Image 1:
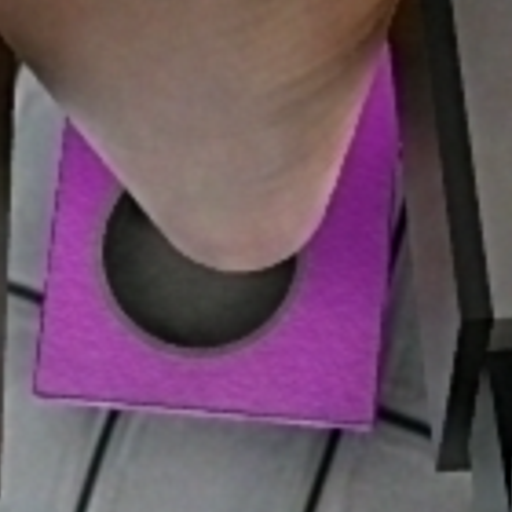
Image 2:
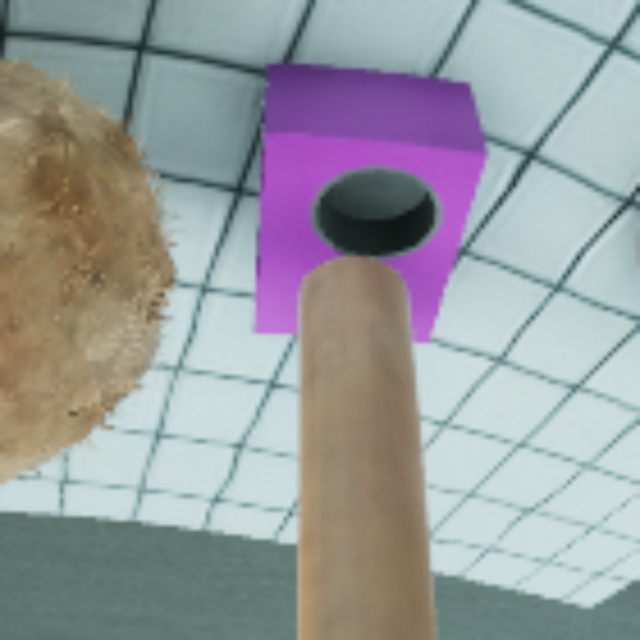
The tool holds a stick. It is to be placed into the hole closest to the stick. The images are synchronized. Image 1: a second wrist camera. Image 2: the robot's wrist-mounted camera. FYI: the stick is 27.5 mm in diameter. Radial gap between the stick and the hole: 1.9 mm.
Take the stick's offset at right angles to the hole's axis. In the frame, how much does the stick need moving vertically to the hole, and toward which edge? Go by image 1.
7.9 mm, toward the bottom edge
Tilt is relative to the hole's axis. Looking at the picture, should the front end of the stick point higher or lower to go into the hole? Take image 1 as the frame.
lower
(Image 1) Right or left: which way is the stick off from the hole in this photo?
It's off to the right.
